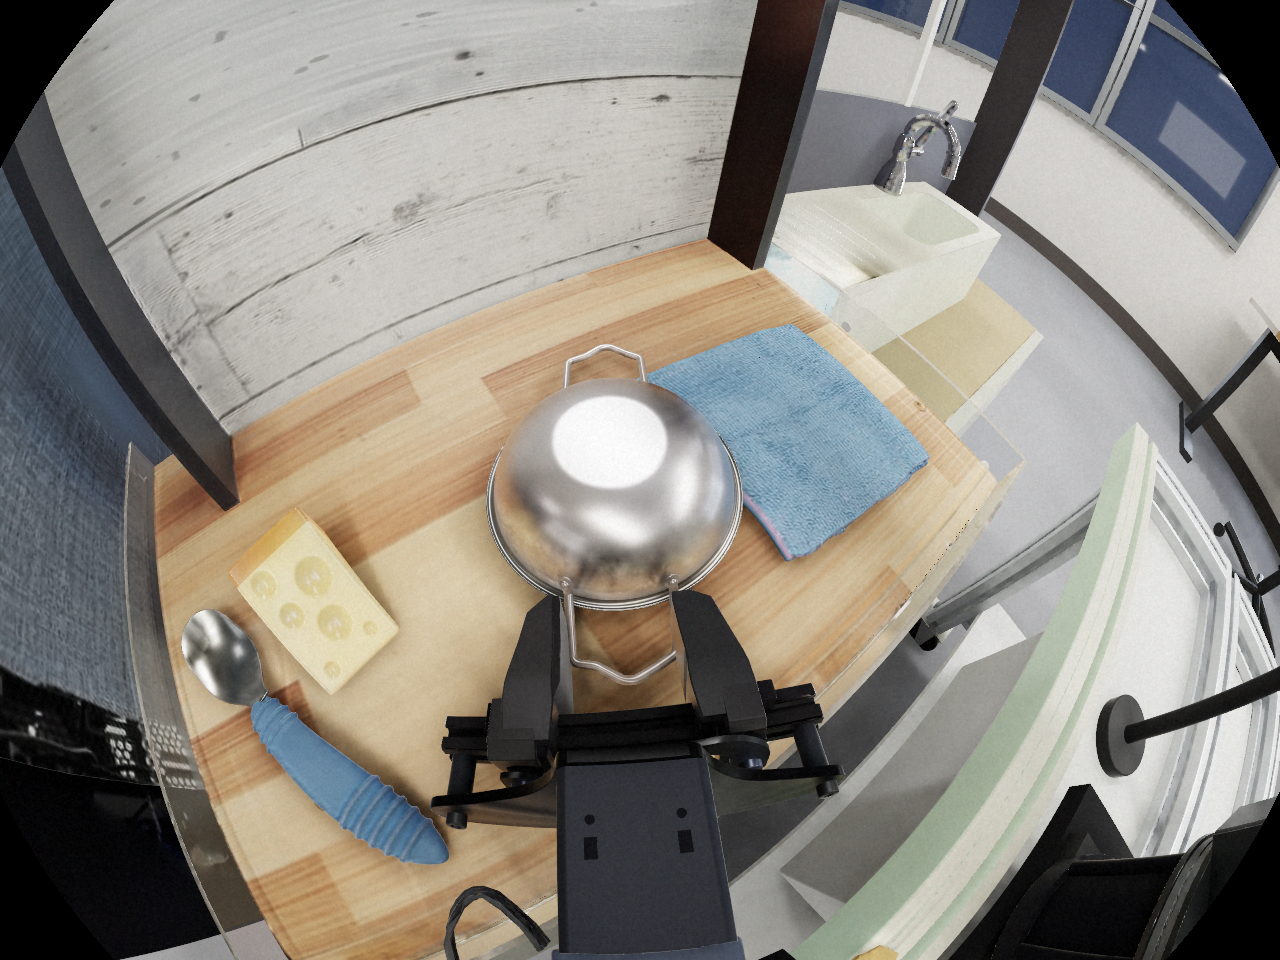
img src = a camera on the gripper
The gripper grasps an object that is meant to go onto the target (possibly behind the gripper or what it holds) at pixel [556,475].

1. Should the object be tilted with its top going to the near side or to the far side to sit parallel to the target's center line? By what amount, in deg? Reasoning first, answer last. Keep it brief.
If it were straight, the object would be seen about 32° from end-on
It's seen about 32° from end-on
Its top leans 32 - 32 = 0°
Final answer: 0°
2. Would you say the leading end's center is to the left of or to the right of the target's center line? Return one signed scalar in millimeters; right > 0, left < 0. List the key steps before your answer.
Leading end at (619,485), target at (556,475)
Gap along the axis ≈ 10.3 mm
Pushed straight on, it lands at (618,499)
Its miss has a component of 61.3 px right
Scale that way ≈ 2.52 px/mm
Offset = 61.3 / 2.52 = 24.3 mm
Final answer: 24.3
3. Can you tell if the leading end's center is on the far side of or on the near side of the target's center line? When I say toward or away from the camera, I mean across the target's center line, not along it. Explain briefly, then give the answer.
Leading end at (619,485), target at (556,475)
Gap along the axis ≈ 10.3 mm
Pushed straight on, it lands at (618,499)
Its miss has a component of 23.4 px to the near side
Scale that way ≈ 2.15 px/mm
Offset = 23.4 / 2.15 = 10.9 mm
Final answer: Near side
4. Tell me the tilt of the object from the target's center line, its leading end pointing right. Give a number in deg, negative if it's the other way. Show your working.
Leading end at (619,485)
20 mm back along its center line: (617,454)
If it were straight, that would be at (623,454)
The difference has a component of 5.5 px left
At about 2.93 px/mm, that's 5.5 / 2.93 = 1.9 mm
Its top leans asin(1.9 / 20) = 5° that way, so its leading end points right
Final answer: 5
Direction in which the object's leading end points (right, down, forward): [0.00, 0.54, 0.84]
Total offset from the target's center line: 26.7 mm
